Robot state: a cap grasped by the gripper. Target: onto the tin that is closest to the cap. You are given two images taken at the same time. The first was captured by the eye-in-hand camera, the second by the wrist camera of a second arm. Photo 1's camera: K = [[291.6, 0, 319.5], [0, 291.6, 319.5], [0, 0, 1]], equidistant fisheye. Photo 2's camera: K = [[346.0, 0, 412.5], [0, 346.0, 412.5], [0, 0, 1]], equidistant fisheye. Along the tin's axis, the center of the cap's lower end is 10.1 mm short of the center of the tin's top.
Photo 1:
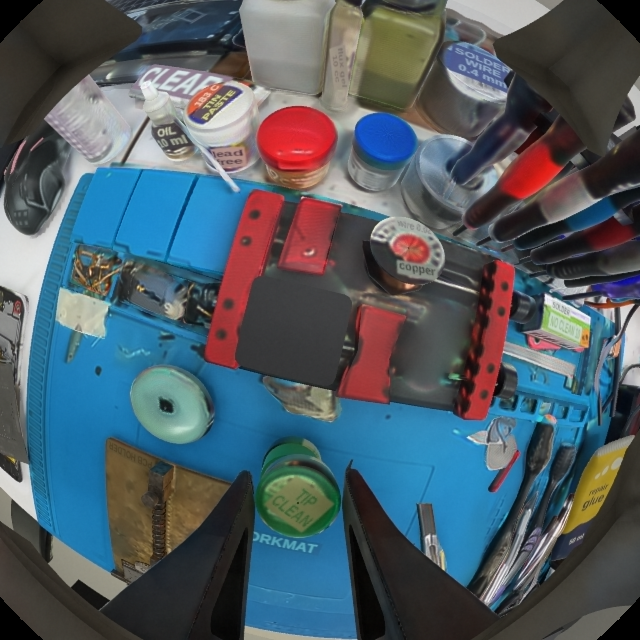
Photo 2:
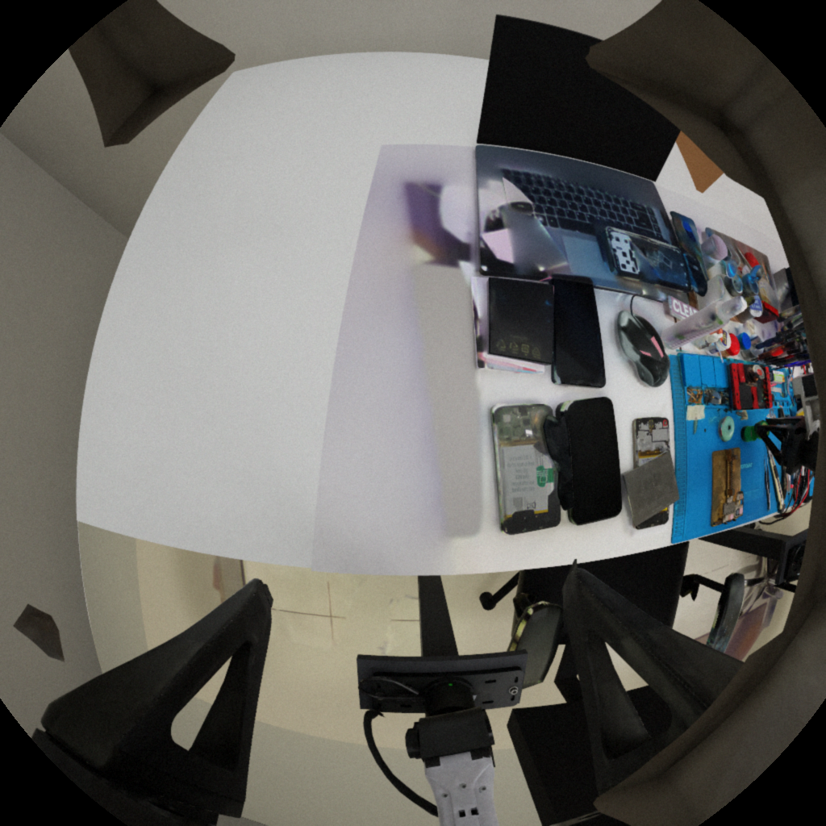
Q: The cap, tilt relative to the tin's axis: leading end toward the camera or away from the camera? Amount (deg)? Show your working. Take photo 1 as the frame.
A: If it were straight, the cap would be seen about 30° from end-on
It's seen about 16° from end-on
Its tail end leans 30 - 16 = 14° toward the camera, so its leading end points away from the camera
Answer: 14° away
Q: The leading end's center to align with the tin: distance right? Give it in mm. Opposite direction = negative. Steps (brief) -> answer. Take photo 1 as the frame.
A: Leading end at (298, 489), tin at (290, 481)
Gap along the axis ≈ 10.1 mm
Pushed straight on, it lands at (299, 478)
Its miss has a component of 8.4 px right
Scale that way ≈ 2.37 px/mm
Offset = 8.4 / 2.37 = 3.5 mm
Answer: -3.5
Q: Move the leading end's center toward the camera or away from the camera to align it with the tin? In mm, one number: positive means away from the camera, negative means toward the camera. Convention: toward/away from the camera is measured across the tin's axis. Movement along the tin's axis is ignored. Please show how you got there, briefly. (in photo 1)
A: Photo 1: leading end at (298, 489), tin at (290, 481)
Photo 2: leading end at (758, 431), tin at (753, 433)
Let g be the gap along the axis, d the offset away from photo 1's camera, and s the offset to the right in photo 1
s ≈ 3.5 mm
In photo 1 it looks 2.8 mm out along the axis: 0.48 g + 0.88 d - 0.02 s = 2.8
In photo 2 it looks 10.1 mm out along the axis: 0.83 g + 0.09 d + 0.55 s = 10.1
Solving: g = 10.1 mm, d = -2.2 mm
Answer: 2.2
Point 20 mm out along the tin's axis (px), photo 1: (288, 506)
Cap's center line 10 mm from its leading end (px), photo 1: (298, 496)
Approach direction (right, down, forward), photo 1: [-0.04, 0.06, 1.00]
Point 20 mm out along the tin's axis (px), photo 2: (762, 432)
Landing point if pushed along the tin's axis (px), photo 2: (754, 431)
